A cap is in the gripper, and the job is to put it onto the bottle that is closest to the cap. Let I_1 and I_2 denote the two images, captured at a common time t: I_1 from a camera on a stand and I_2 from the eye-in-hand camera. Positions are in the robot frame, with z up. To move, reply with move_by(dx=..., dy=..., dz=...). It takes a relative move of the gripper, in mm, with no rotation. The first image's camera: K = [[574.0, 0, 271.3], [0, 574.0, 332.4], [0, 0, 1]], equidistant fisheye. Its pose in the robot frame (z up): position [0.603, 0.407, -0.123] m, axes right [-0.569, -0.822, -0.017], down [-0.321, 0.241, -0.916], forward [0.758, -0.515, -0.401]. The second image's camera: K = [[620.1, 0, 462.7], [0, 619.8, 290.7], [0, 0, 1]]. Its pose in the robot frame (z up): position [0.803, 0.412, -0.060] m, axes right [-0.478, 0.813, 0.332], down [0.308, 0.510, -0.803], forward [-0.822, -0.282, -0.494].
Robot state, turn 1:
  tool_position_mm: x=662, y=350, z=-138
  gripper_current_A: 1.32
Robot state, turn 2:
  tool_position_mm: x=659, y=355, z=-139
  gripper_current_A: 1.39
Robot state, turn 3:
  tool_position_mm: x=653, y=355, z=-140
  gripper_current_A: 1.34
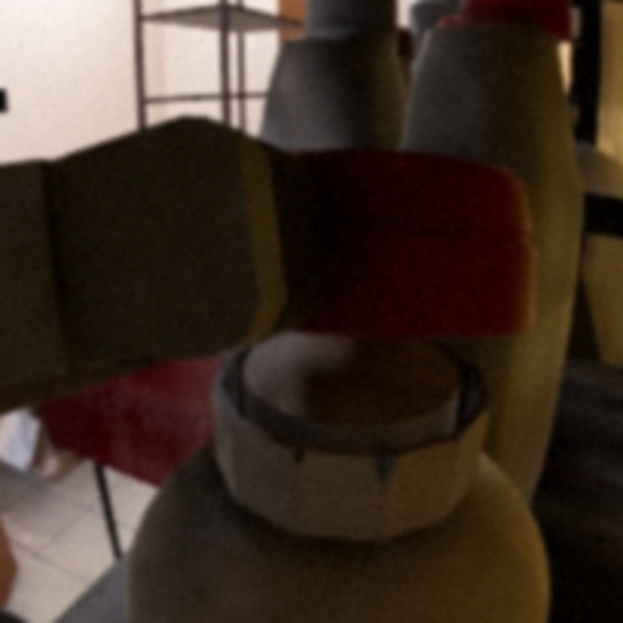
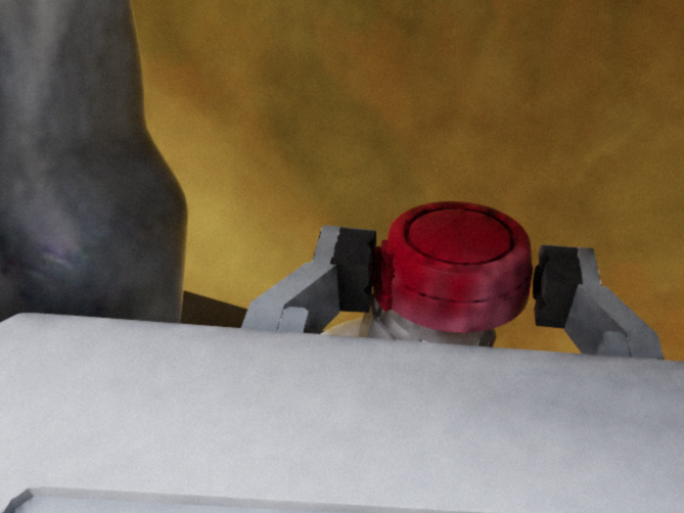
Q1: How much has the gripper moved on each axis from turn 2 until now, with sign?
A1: x=-6, y=0, z=-1

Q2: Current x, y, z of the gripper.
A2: x=653, y=355, z=-140

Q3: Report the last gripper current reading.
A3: 1.34 A
